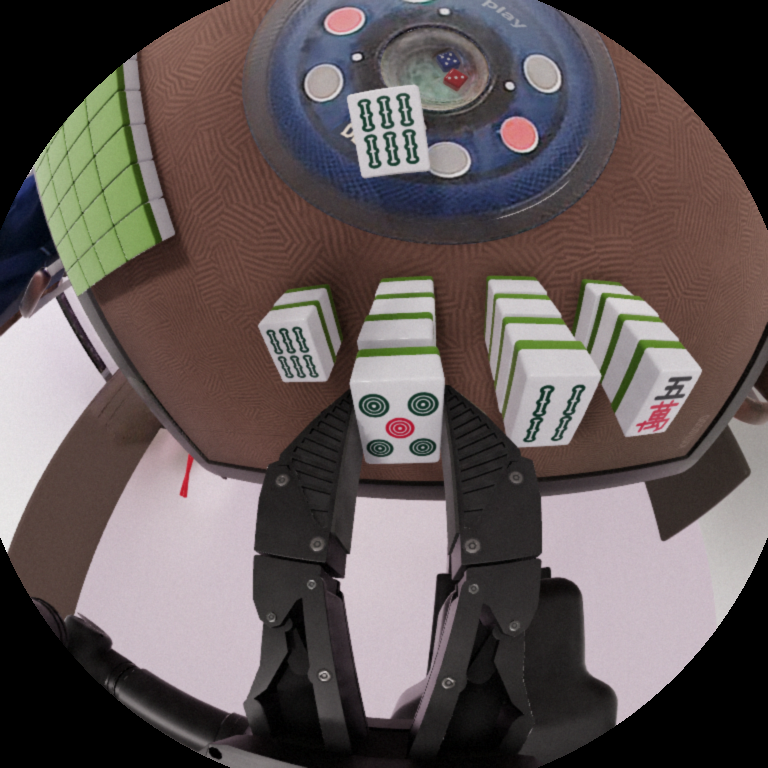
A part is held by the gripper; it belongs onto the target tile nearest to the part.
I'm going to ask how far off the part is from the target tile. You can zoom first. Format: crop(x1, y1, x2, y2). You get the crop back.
crop(290, 260, 470, 440)
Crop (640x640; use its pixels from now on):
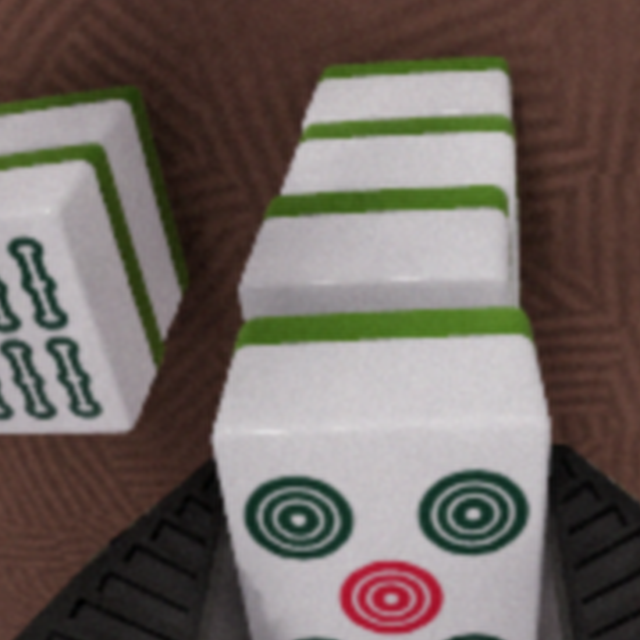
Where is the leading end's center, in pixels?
(393, 467)
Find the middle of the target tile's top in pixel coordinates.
(387, 424)
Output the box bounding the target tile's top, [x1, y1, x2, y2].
[232, 274, 515, 540]
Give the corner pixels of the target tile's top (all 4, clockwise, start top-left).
(232, 284), (508, 274), (515, 540), (293, 538)
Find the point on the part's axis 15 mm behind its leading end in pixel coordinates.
(391, 541)
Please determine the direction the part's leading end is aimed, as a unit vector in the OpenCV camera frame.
[0.06, -0.59, 0.81]
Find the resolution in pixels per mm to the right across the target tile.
7.0
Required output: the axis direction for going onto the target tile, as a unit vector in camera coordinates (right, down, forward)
[0.14, -0.68, 0.72]
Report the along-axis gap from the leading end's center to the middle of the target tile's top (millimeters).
9.0 mm
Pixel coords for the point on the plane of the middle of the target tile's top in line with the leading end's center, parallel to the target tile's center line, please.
(399, 423)
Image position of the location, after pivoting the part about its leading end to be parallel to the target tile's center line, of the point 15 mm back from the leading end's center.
(381, 551)
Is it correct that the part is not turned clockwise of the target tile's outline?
No
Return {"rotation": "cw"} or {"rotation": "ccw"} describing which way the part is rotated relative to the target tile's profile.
{"rotation": "cw"}
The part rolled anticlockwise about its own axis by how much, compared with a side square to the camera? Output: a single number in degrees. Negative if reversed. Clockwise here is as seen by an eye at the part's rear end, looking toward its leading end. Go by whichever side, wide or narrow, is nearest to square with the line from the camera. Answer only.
4
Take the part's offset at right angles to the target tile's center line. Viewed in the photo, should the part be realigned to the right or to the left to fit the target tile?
Left
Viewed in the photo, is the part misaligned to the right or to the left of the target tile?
Right
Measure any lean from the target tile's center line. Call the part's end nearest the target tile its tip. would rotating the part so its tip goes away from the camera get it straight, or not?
no
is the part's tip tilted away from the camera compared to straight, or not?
yes
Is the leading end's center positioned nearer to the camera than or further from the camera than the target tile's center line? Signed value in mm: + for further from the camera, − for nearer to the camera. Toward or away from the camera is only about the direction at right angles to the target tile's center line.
-0.4
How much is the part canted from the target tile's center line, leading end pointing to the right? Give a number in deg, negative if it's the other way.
-4
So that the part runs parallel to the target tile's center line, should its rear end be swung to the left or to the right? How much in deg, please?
left, 4°
